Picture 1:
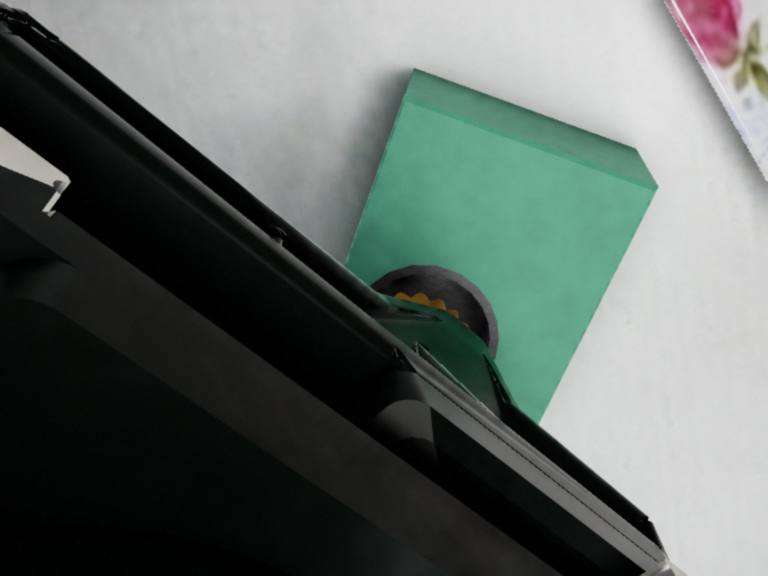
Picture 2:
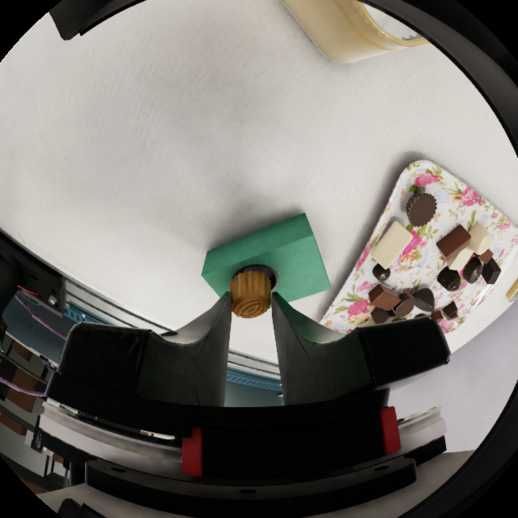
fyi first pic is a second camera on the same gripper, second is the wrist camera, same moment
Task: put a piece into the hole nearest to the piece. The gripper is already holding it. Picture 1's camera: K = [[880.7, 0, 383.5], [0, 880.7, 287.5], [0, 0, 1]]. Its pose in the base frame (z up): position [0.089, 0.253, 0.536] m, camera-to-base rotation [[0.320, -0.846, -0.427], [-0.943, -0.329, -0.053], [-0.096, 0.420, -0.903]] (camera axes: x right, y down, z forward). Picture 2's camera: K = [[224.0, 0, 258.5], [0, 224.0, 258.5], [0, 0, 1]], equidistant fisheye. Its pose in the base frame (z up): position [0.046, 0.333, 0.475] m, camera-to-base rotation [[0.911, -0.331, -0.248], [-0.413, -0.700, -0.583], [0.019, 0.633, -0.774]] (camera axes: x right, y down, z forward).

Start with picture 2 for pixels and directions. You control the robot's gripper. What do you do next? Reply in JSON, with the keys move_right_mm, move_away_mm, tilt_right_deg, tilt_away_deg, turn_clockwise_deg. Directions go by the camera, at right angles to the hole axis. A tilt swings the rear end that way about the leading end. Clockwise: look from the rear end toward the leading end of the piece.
{"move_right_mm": 3.6, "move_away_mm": 0.1, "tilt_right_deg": -1, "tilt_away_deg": 0, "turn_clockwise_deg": 0}
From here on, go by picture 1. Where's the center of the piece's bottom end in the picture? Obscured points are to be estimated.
[411, 352]
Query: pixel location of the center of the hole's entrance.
[424, 337]
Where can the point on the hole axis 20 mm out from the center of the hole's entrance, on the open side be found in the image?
[418, 383]
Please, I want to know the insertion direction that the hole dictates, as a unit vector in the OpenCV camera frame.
[0.10, -0.42, 0.90]
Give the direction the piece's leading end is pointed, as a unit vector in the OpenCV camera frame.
[0.08, -0.41, 0.91]
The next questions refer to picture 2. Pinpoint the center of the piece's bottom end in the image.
[250, 285]
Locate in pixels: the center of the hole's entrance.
[255, 282]
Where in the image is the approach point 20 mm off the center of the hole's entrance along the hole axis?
[255, 304]
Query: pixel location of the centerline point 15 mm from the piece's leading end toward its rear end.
[250, 301]
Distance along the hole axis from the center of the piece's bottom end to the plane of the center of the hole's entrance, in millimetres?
2.9 mm
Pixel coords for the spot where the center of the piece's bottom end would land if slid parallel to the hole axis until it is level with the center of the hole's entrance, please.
[250, 282]
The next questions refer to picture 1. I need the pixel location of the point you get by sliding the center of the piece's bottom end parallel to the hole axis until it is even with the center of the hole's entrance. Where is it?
[412, 346]
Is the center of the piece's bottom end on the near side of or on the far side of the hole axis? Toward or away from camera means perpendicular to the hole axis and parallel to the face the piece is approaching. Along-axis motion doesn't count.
far side
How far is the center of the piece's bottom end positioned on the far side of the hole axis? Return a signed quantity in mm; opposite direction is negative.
2.7
